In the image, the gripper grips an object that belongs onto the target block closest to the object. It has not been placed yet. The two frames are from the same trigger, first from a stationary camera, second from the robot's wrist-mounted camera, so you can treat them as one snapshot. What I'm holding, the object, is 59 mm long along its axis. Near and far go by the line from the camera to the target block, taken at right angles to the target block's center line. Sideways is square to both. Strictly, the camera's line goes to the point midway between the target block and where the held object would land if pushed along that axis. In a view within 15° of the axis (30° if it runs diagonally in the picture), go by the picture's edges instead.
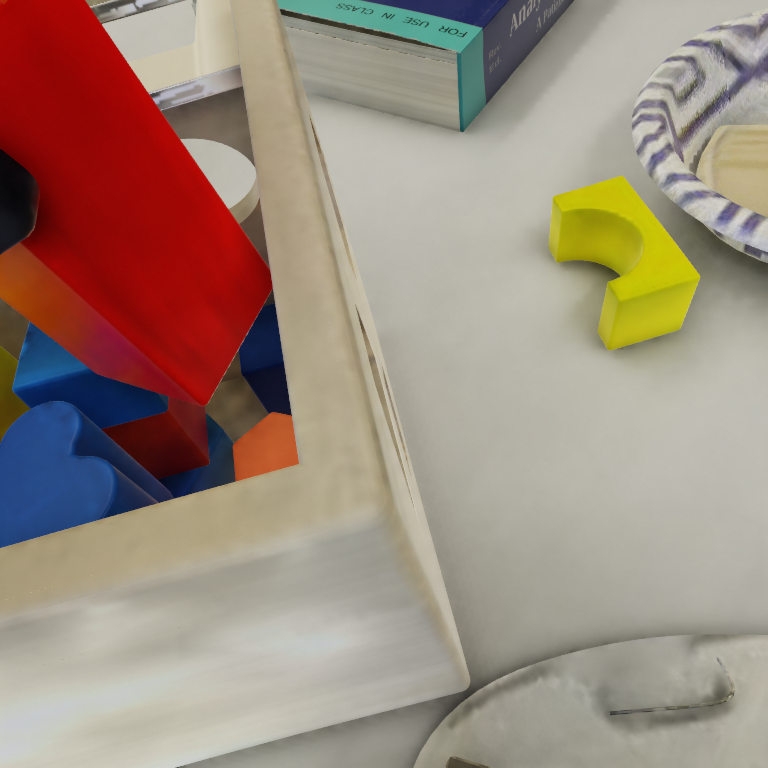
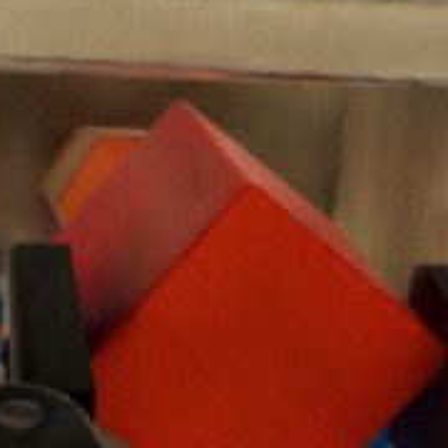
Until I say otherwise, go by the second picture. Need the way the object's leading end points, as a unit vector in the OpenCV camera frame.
[0.02, -0.28, 0.96]
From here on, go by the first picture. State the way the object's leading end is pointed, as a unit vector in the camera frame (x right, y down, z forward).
[0.30, 0.50, 0.81]
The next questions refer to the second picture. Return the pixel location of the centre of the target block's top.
[138, 206]
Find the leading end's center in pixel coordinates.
[186, 239]
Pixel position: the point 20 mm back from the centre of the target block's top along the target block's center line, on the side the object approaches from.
[154, 217]
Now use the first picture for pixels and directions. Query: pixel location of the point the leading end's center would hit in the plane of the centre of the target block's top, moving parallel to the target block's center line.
[277, 453]
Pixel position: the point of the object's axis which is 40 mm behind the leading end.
[29, 164]
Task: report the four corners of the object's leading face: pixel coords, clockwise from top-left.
[172, 261], [282, 279], [207, 409], [95, 375]
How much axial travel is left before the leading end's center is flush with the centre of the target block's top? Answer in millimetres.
54.3 mm
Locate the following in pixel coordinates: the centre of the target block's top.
[277, 453]
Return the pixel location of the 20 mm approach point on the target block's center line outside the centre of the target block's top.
[250, 416]
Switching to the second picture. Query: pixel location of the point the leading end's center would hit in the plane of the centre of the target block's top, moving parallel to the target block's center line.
[137, 206]
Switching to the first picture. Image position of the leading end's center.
[188, 328]
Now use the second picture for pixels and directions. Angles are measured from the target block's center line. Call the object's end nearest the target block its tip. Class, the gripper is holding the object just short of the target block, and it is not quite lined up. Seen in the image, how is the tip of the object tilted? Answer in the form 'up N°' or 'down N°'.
up 7.5°
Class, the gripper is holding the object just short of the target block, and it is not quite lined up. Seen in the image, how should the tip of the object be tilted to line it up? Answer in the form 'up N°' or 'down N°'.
down 7.5°
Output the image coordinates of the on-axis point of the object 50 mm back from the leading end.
[250, 347]
